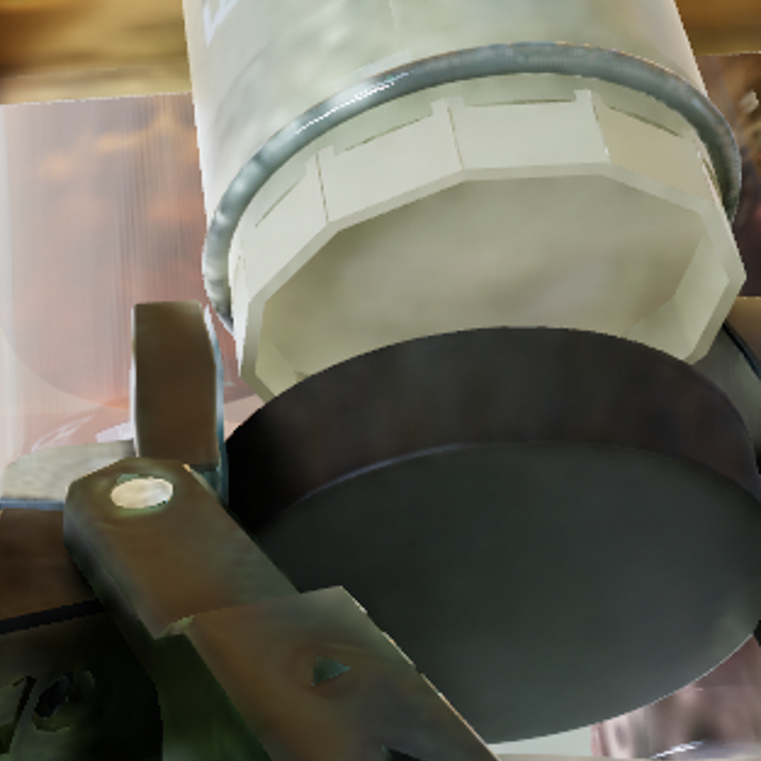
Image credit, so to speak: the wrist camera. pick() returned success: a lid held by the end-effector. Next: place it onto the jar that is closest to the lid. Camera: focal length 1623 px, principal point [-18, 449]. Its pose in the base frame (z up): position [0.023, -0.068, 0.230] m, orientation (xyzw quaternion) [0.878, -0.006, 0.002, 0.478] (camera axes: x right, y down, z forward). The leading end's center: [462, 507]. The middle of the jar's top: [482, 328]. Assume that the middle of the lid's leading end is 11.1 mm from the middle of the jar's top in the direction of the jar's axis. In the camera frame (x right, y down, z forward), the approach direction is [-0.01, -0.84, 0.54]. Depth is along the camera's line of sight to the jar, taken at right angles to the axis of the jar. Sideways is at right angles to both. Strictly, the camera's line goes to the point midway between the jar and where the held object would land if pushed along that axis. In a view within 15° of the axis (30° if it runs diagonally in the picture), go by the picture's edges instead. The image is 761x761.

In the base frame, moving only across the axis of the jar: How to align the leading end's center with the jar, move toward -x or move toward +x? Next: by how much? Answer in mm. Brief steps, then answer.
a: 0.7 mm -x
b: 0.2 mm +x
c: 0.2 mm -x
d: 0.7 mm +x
Move to the right ≈ 5.0 mm, along [0.94, 0.34, 0.00]
Move further from the camera ≈ -11.9 mm, along [0.34, -0.94, 0.00]
x: 5.0 × 0.94 + -11.9 × 0.34 = 0.7 mm
So: d
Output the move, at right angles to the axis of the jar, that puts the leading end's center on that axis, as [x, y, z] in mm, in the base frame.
[0.6, 12.9, 0.0]
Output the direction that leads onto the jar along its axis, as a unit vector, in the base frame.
[0.00, 0.00, -1.00]
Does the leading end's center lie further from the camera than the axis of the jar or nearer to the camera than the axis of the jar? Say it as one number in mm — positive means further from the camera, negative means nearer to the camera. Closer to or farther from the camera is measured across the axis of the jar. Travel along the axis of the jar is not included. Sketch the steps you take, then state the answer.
Leading end at [462, 507], jar at [482, 328]
Gap along the axis ≈ 11.1 mm
Pushed straight on, it lands at [443, 409]
Its miss has a component of 71.1 px further from the camera
Scale that way ≈ 5.96 px/mm
Offset = 71.1 / 5.96 = 11.9 mm
So: 11.9
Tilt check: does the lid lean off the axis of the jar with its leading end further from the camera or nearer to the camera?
Further
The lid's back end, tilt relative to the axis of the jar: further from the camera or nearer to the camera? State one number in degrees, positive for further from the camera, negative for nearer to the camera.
-6
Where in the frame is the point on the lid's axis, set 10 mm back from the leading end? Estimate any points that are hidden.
[479, 597]
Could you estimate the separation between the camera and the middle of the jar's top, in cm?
15.3 cm
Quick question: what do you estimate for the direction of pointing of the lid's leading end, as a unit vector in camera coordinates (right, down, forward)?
[0.03, -0.78, 0.62]
